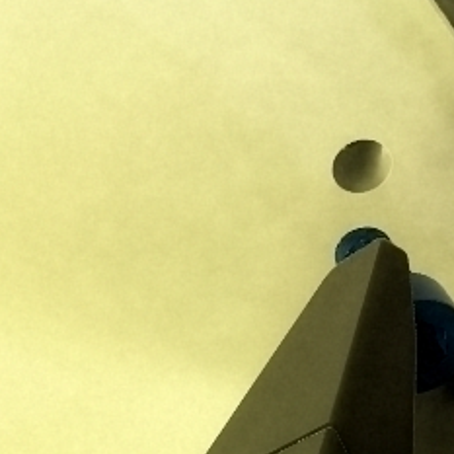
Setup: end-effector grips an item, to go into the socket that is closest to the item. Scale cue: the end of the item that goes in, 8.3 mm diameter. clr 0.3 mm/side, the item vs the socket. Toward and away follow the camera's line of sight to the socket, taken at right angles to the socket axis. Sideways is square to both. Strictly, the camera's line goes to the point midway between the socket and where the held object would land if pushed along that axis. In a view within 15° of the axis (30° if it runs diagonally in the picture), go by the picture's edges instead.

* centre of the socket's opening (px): [362, 166]
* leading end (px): [363, 252]
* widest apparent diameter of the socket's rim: 60 px
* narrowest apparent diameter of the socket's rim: 50 px
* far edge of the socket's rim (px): [372, 190]
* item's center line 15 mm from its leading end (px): [390, 299]
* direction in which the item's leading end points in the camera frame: [-0.22, -0.41, 0.88]
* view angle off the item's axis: 28°
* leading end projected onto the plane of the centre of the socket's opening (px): [336, 189]

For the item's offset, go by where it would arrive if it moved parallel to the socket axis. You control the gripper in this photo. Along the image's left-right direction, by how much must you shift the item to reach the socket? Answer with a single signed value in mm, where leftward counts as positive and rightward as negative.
-4.9 mm

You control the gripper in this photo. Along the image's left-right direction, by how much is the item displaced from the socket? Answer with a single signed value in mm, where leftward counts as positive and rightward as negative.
+4.9 mm

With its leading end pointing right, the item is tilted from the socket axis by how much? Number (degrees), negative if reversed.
-4

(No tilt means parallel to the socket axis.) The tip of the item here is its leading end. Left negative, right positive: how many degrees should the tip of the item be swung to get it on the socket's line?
4°

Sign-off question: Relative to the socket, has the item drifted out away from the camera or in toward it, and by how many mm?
Out away from the camera, 1.8 mm

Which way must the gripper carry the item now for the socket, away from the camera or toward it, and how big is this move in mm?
Toward the camera, 1.8 mm.

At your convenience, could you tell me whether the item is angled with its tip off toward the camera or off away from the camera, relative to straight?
Away
